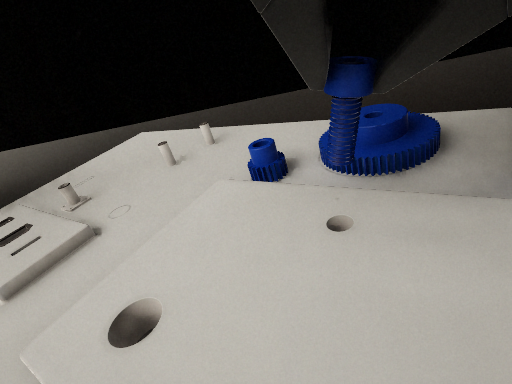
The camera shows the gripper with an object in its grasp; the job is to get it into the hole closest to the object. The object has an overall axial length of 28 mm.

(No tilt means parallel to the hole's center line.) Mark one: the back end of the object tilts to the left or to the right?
right
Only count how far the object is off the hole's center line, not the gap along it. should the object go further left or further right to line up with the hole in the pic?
further left
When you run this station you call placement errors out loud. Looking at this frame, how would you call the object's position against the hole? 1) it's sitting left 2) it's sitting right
2
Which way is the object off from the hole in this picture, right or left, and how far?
Right, 3.0 mm
